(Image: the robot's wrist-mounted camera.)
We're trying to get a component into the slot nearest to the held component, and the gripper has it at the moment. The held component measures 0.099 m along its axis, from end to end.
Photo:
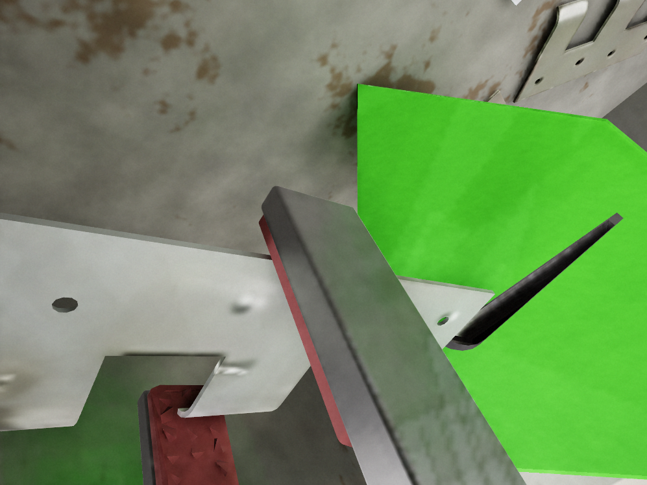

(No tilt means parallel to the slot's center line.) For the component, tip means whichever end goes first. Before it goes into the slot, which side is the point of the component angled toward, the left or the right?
It's angled toward the right.
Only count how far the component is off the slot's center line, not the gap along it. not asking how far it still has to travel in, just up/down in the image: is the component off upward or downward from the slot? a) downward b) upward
a
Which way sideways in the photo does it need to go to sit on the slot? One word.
right
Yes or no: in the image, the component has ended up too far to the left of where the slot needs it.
Yes
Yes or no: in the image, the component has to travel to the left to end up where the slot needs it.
No
